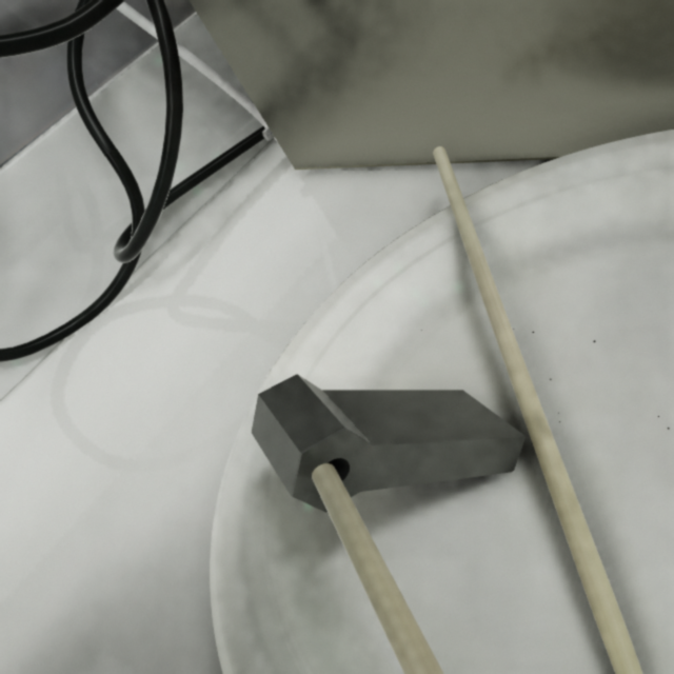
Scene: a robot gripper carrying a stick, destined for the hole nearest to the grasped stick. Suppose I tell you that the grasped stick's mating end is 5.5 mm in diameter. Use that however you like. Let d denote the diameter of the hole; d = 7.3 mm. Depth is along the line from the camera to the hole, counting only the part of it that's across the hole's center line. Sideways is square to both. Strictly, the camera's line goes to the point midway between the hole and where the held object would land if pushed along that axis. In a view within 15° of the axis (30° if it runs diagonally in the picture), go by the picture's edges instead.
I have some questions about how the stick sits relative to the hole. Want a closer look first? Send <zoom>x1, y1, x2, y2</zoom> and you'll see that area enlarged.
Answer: <zoom>240, 410, 400, 570</zoom>
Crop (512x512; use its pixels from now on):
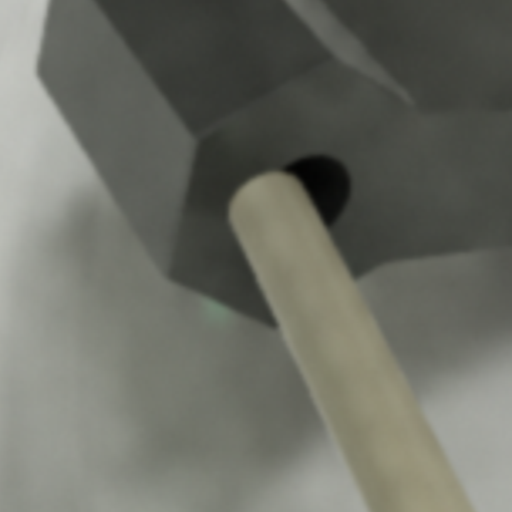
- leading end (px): [264, 199]
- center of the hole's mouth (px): [305, 199]
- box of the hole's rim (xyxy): [258, 155, 350, 243]
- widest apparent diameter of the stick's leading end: 81 px
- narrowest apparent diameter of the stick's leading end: 57 px
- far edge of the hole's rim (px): [327, 228]
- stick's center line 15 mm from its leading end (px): [341, 354]
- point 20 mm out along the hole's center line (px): [443, 378]
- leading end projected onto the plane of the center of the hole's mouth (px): [250, 180]
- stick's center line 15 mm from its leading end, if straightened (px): [364, 334]

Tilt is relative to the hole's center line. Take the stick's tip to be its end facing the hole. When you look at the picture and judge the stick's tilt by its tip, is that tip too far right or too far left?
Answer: The tip is too far right.

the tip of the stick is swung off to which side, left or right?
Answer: right

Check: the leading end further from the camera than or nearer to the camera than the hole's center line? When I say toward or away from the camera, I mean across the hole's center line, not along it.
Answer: nearer

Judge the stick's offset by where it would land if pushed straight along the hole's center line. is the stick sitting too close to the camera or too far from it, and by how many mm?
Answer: too close to the camera, 4.8 mm
